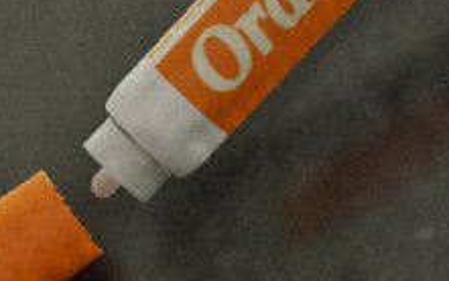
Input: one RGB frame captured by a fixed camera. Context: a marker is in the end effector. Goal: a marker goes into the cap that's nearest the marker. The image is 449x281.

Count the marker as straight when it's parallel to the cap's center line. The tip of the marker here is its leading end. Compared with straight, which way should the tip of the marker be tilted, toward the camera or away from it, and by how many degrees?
Toward the camera, 5°
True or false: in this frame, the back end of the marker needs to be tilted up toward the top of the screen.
False
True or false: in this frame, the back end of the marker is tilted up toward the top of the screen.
True
